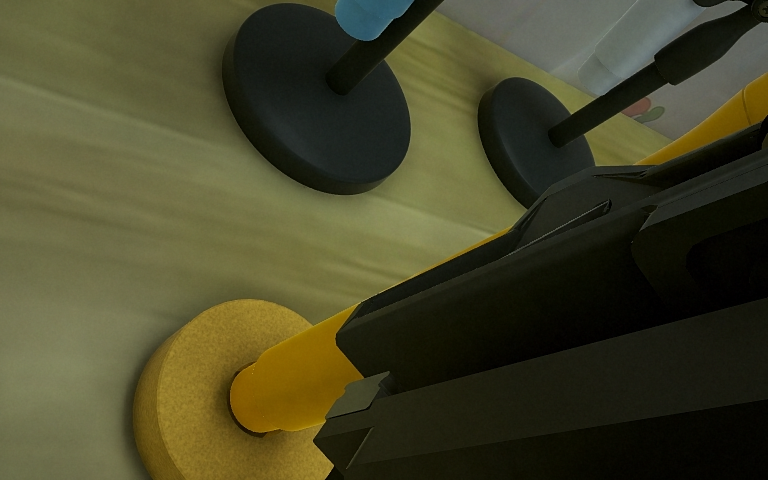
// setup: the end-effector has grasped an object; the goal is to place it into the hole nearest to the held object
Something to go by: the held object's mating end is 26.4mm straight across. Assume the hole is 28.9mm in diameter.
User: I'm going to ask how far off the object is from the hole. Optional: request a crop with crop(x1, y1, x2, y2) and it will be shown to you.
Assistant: crop(170, 240, 410, 480)
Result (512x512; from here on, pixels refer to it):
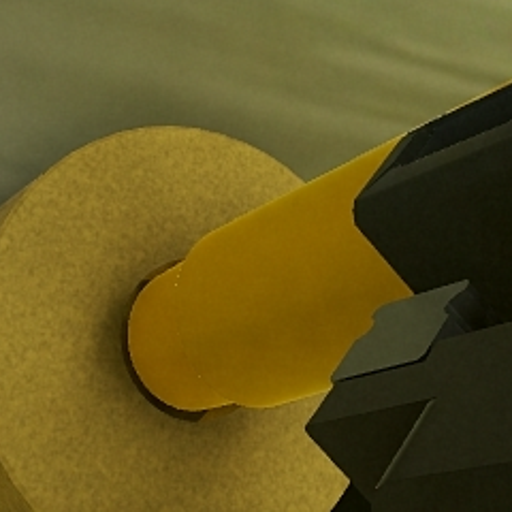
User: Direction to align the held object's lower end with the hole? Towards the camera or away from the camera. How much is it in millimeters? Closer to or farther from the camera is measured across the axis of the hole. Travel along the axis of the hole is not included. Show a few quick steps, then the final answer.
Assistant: Leading end at (186, 339), hole at (196, 338)
Gap along the axis ≈ 4.8 mm
Pushed straight in, it lands at (174, 345)
Its miss has a component of 23.5 px towards the camera
Scale that way ≈ 5.14 px/mm
Offset = 23.5 / 5.14 = 4.6 mm
So: 4.6 mm away
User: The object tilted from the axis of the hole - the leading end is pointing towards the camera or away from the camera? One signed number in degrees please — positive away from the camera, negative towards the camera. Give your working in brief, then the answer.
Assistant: Leading end at (186, 339)
30 mm back along its center line: (293, 297)
If it were straight, that would be at (273, 301)
The difference has a component of 20.7 px away from the camera
At about 5.4 px/mm, that's 20.7 / 5.4 = 3.8 mm
Its rear end leans asin(3.8 / 30) = 7° that way, so its leading end points towards the camera
So: -7
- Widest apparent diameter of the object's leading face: 142 px
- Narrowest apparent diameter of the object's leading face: 117 px
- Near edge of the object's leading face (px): (130, 365)
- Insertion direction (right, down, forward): [-0.59, 0.38, 0.71]
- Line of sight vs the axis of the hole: 29°
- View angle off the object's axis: 36°
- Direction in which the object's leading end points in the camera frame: [-0.69, 0.38, 0.62]
